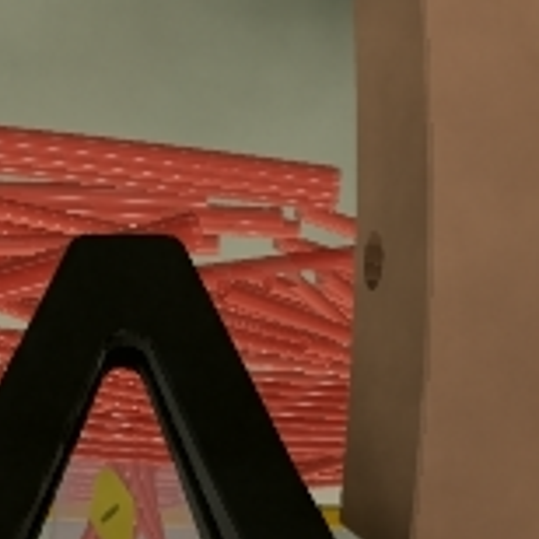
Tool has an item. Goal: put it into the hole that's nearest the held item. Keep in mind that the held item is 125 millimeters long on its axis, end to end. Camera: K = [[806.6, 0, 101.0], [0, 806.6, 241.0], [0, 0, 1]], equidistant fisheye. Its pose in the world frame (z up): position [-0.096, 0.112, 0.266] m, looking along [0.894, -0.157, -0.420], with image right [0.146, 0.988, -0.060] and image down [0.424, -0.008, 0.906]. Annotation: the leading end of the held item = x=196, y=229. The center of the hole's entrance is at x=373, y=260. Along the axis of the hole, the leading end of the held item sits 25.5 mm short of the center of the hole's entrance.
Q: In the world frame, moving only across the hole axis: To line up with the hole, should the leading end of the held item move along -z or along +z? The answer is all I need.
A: +z
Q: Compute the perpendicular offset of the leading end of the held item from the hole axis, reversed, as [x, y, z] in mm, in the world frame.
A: [-0.4, 0.1, 3.2]
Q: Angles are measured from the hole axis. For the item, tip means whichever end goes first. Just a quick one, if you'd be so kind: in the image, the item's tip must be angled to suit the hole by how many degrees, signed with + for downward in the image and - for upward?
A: +19°
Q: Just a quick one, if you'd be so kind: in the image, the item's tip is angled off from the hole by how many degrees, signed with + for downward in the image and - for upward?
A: -19°
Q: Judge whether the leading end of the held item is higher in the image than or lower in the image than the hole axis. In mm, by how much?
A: 2.7 mm higher
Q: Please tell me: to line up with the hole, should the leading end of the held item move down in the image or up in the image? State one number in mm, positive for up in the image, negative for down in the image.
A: -2.7
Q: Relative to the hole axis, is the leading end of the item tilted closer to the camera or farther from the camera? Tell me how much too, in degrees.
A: 9 deg farther
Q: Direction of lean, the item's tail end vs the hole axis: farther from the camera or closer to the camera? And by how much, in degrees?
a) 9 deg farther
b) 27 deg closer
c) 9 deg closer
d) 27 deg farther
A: c
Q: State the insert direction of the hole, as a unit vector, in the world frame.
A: [0.17, 0.99, 0.00]
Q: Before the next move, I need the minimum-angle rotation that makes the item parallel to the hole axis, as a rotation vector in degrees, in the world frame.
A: [20, -3, -1]
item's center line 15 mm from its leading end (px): x=93, y=258
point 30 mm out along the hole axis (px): x=163, y=247
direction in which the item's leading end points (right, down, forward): [0.96, -0.26, 0.13]
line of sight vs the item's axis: 76 deg
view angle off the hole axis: 71 deg
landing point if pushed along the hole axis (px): x=370, y=241
